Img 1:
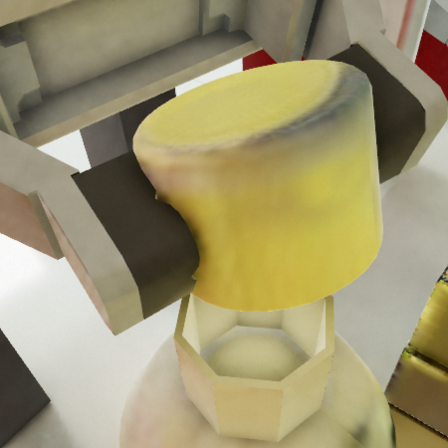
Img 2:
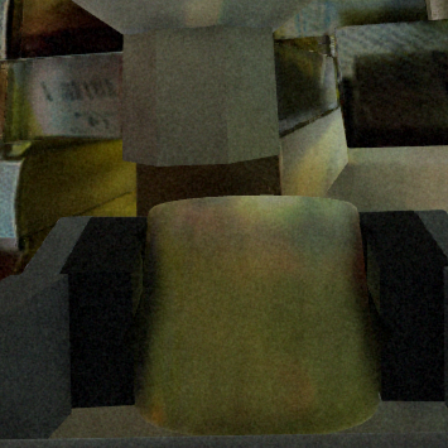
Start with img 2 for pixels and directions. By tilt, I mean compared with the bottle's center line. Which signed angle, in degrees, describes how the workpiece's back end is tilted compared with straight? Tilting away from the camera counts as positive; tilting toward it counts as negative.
-18°

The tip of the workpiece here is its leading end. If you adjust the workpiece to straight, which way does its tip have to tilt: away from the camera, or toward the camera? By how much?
Toward the camera, 18 degrees

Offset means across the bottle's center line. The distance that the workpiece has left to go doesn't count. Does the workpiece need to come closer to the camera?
No.

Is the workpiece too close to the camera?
Yes.

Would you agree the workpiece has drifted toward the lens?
Yes

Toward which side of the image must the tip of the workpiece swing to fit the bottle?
Left

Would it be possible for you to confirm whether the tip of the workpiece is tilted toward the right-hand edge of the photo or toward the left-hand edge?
It is tilted toward the right-hand edge.

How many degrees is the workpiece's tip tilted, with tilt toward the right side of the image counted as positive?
2°

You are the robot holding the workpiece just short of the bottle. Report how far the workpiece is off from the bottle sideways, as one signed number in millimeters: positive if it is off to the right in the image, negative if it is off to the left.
+7.7 mm

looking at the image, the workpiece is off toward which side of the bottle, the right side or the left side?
the right side

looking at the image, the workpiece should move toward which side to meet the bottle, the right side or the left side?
the left side
